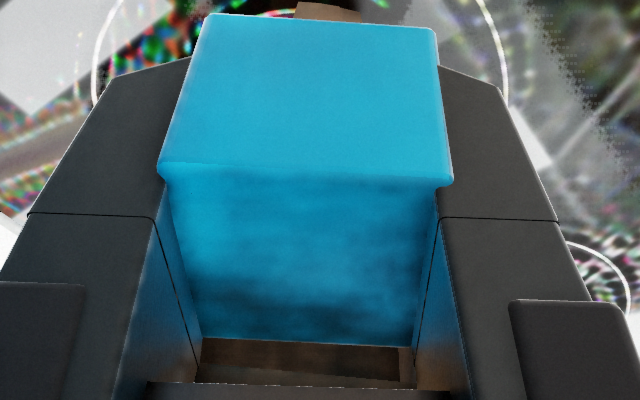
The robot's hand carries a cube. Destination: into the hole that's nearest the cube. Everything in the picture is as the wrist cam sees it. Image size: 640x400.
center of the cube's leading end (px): (305, 256)
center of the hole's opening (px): (316, 276)
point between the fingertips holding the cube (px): (308, 147)
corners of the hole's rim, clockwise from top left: (221, 184), (417, 213), (433, 390), (185, 360)
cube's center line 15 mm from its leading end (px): (311, 180)
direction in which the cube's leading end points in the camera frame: [-0.06, 0.71, 0.70]
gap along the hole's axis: 3.7 mm
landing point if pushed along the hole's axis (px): (301, 272)
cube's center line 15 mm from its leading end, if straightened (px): (323, 180)
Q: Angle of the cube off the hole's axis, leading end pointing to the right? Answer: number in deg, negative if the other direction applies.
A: 6
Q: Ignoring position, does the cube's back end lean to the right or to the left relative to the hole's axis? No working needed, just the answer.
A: left
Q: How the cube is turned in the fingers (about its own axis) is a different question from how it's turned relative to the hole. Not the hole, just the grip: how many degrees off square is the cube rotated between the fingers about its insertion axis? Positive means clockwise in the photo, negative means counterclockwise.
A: 3°
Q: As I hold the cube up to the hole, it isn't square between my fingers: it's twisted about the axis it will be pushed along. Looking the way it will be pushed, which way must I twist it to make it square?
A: Counterclockwise
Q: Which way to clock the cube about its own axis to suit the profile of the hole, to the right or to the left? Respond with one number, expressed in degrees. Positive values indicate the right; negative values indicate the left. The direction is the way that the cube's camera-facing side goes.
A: 1
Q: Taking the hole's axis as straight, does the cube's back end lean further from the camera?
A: no
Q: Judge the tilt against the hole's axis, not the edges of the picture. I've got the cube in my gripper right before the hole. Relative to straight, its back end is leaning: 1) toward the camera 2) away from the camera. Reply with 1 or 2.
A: 1
